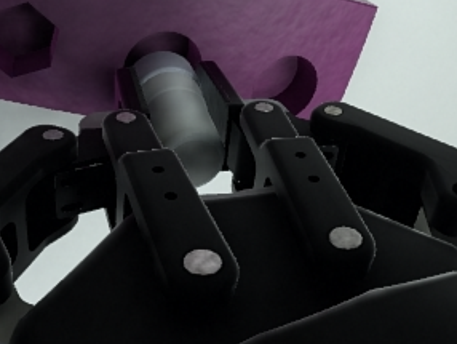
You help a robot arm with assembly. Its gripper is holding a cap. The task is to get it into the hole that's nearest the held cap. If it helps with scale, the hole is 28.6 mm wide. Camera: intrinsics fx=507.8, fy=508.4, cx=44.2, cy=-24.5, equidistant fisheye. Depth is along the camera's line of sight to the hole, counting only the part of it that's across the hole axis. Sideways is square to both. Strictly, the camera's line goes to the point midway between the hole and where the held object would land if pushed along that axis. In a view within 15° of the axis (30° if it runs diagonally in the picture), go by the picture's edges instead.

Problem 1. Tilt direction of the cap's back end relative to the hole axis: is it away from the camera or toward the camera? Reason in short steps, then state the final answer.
Leading end at [159, 83]
50 mm back along its center line: [191, 161]
If it were straight, that would be at [195, 167]
The difference has a component of 6.9 px toward the camera
At about 2.79 px/mm, that's 6.9 / 2.79 = 2.5 mm
Its back end leans asin(2.5 / 50) = 3° that way, so its leading end points away from the camera
Final answer: Toward
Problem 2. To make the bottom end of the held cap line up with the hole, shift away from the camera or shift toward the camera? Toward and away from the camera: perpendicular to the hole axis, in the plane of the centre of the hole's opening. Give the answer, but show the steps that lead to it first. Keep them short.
Leading end at [159, 83], hole at [163, 69]
Gap along the axis ≈ 1.0 mm
Pushed straight in, it lands at [159, 82]
Its miss has a component of 10.3 px away from the camera
Scale that way ≈ 2.44 px/mm
Offset = 10.3 / 2.44 = 4.2 mm
Final answer: Toward
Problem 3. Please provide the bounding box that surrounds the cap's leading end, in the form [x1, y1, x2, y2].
[125, 50, 194, 114]
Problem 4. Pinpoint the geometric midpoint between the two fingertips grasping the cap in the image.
[164, 89]
